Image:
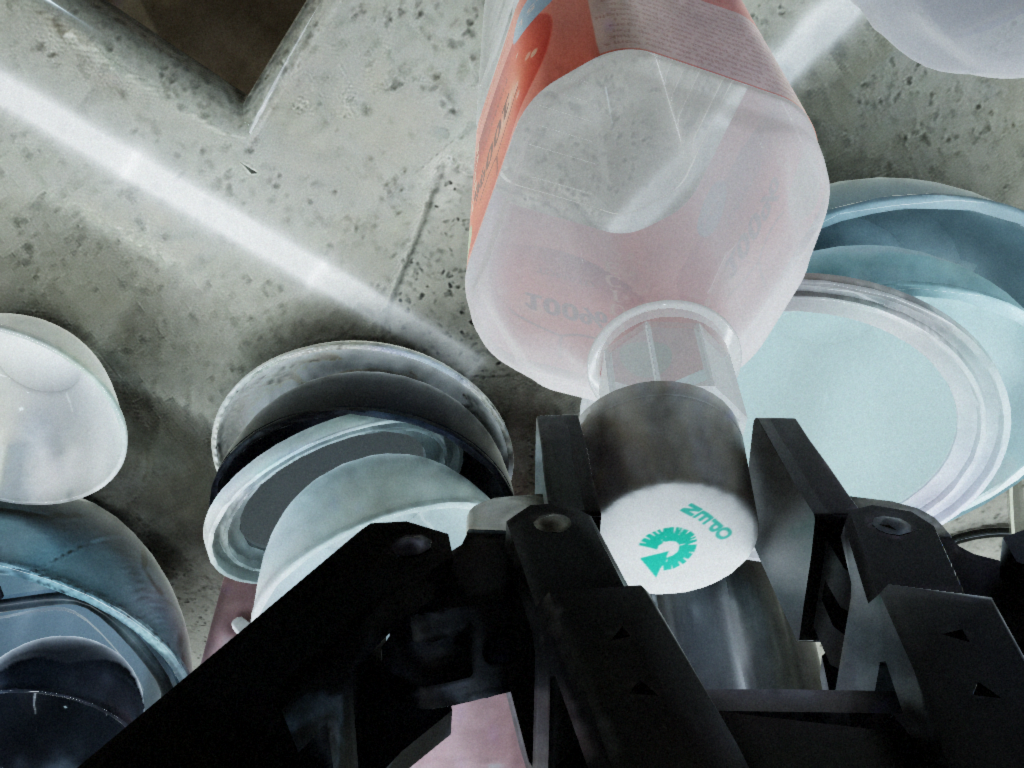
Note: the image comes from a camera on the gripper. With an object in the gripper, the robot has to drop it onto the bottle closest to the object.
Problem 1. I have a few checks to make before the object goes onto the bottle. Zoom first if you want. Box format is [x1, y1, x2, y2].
[440, 200, 830, 590]
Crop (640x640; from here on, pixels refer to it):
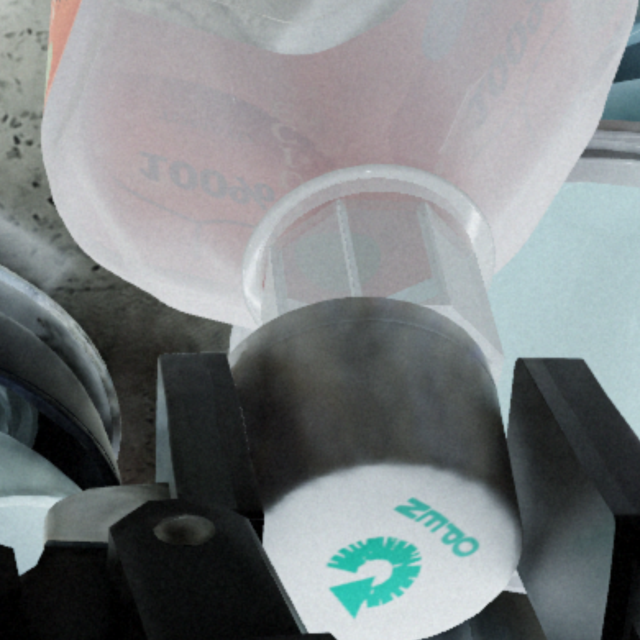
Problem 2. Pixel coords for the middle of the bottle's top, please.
(386, 388)
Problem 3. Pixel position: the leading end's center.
(348, 405)
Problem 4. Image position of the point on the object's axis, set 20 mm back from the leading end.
(370, 537)
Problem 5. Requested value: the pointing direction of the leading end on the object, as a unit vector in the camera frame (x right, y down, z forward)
[0.00, -0.64, 0.77]
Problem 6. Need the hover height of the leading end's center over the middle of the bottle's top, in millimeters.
5.6 mm
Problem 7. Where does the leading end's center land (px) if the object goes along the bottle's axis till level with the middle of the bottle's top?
(343, 372)
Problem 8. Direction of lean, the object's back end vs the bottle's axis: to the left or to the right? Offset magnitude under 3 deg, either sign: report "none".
none
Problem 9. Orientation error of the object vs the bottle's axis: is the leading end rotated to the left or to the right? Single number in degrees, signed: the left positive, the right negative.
0
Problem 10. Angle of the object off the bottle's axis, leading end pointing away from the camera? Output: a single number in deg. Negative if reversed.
0
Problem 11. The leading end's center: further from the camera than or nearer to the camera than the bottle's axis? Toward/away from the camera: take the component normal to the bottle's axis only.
Nearer
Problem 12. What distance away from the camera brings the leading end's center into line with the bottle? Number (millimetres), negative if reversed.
3.8
